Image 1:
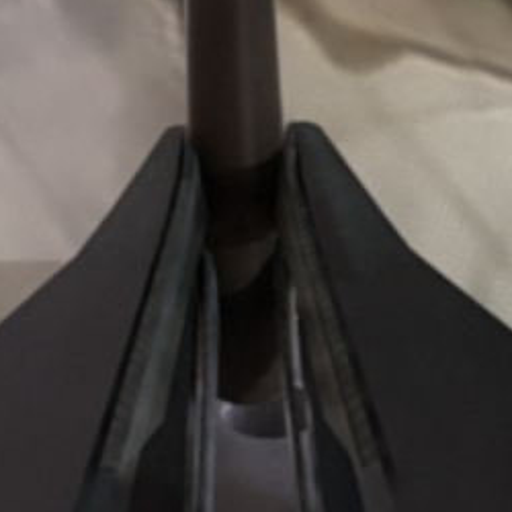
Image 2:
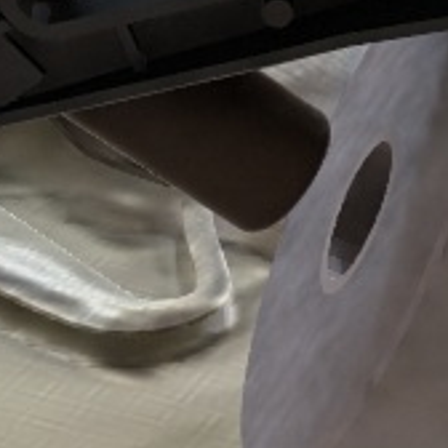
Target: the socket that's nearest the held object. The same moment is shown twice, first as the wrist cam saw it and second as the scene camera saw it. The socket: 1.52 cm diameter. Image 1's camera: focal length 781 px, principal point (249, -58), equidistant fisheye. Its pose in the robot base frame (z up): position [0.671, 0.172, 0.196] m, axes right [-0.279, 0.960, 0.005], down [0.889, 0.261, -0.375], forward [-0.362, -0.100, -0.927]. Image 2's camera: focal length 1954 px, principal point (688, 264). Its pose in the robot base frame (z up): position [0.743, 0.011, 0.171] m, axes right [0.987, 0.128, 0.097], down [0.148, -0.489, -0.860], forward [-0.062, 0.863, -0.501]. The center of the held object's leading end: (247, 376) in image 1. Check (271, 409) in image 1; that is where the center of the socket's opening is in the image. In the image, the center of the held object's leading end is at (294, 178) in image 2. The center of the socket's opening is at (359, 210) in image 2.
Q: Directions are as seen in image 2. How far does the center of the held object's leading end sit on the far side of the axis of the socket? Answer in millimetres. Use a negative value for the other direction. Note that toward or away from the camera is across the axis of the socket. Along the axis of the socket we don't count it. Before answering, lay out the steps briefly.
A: Image 2: leading end at (294, 178), socket at (359, 210)
Image 1: leading end at (247, 376), socket at (271, 409)
Let g be the gap along the axis, d the offset away from image 2's camera, and s the offset downward in image 2
s ≈ -0.6 mm
In image 2 it looks 7.0 mm out along the axis: 0.97 g + 0.25 d = 7.0
In image 1 it looks -3.3 mm across the axis (right is positive): 0.89 d - 0.46 s = -3.3
Solving: g = 8.3 mm, d = -4.0 mm
=> -4.0

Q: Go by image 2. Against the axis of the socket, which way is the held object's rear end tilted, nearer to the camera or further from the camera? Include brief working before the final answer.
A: If it were straight, the held object would be seen about 78° from end-on
It's seen about 72° from end-on
Its rear end leans 78 - 72 = 6° nearer to the camera, so its leading end points further from the camera
=> nearer

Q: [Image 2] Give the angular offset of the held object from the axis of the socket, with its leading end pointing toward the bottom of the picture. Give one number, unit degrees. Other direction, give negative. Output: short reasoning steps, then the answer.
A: Leading end at (294, 178)
10 mm back along its center line: (210, 124)
If it were straight, that would be at (199, 141)
The difference has a component of 19.7 px toward the top of the picture
At about 10.3 px/mm, that's 19.7 / 10.3 = 1.9 mm
Its rear end leans asin(1.9 / 10) = 11° that way, so its leading end points toward the bottom of the picture
=> 11

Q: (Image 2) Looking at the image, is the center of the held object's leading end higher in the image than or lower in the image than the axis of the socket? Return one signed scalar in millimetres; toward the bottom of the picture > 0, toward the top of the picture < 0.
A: -0.6

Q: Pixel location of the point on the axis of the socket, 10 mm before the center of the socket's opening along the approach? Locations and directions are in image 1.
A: (269, 358)

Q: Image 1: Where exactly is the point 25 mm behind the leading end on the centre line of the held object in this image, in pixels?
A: (240, 248)

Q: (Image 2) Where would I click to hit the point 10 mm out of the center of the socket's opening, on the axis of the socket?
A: (268, 174)

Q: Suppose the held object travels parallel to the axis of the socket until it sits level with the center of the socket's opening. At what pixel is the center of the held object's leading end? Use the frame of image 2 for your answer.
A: (370, 208)

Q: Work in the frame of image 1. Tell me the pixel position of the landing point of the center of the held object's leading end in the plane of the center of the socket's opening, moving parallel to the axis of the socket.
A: (249, 419)

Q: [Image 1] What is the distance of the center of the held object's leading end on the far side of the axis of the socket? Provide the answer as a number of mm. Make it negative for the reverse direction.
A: -2.3

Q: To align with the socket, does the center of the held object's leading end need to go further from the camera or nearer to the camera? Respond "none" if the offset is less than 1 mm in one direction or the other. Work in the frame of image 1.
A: further
